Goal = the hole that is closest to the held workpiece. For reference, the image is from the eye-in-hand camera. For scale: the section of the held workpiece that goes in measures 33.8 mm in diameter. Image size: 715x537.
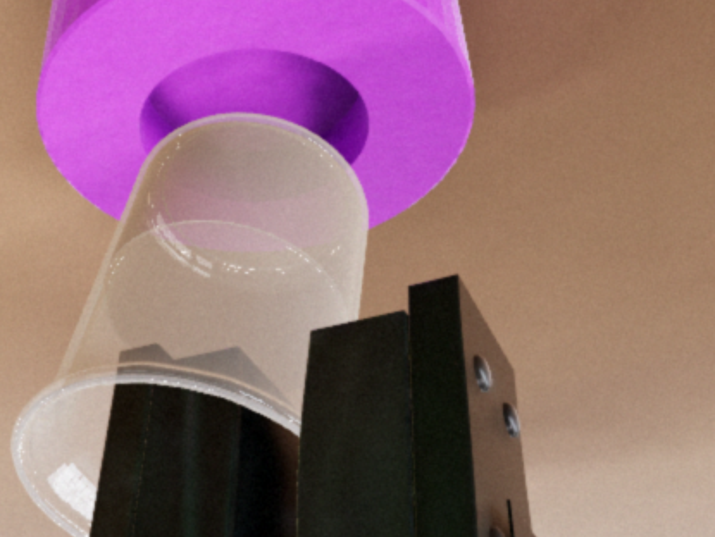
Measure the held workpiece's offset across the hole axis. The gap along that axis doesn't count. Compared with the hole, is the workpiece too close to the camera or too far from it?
Too far

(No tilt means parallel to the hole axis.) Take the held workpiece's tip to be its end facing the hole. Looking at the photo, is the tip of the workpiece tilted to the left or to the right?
To the right.

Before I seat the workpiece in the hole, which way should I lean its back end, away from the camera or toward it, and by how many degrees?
Away from the camera, by 13 degrees.

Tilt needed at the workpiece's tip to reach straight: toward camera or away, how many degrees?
Toward, 13°

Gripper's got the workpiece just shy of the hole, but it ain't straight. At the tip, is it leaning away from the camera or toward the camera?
Away
